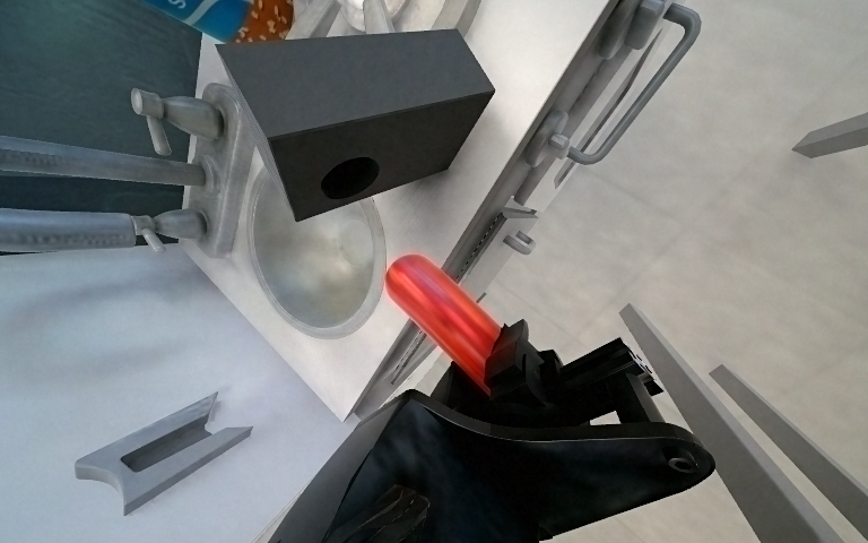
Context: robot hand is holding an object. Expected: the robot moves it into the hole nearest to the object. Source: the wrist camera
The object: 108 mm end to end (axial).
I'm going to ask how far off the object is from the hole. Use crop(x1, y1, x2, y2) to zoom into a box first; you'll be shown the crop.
crop(210, 110, 620, 520)
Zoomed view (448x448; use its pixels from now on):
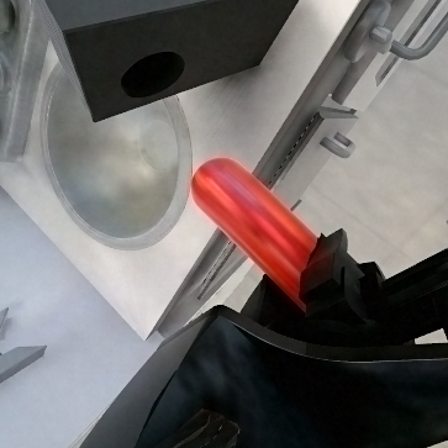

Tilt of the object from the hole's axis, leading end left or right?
Left

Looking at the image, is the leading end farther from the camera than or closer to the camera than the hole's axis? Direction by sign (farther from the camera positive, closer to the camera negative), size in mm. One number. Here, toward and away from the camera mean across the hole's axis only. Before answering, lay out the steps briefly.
Leading end at [200, 166], hole at [153, 76]
Gap along the axis ≈ 37.9 mm
Pushed straight in, it lands at [157, 91]
Its miss has a component of 15.3 px farther from the camera
Scale that way ≈ 1.19 px/mm
Offset = 15.3 / 1.19 = 12.9 mm
So: 12.9

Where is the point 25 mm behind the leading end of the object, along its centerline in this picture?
[242, 208]

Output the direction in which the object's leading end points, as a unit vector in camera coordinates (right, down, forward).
[-0.71, -0.70, 0.03]

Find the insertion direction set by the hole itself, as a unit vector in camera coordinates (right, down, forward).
[-0.50, -0.86, 0.06]

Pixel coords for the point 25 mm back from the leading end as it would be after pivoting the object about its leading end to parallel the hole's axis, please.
[229, 217]
